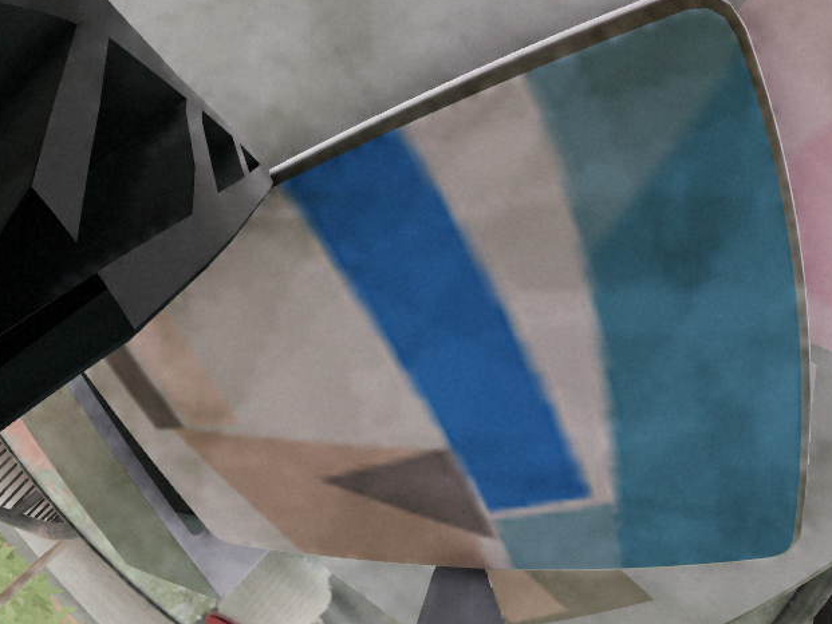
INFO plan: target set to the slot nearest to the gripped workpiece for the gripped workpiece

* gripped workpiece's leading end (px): (140,426)
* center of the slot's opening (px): (125,413)
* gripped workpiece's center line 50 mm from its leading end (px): (336,408)
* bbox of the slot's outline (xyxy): [29, 275, 215, 538]
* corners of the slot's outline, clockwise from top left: (29,291), (56,275), (215,518), (194,538)
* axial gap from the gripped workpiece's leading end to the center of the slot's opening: 7 mm
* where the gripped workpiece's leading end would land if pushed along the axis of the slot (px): (126,427)
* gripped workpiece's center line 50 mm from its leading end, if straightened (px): (309,408)
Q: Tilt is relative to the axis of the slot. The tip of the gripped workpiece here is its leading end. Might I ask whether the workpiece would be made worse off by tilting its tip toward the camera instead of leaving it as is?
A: Yes
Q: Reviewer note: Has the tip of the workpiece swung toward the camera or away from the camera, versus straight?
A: The tip has swung 6° toward the camera.
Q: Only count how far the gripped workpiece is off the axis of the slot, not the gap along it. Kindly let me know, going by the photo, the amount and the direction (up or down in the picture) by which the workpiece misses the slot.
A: Down, 3 mm
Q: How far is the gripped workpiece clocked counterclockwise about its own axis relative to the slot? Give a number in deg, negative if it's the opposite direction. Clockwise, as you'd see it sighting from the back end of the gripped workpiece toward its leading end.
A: +6
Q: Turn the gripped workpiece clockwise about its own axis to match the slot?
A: yes
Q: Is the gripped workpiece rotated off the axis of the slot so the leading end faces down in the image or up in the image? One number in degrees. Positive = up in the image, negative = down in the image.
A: +1
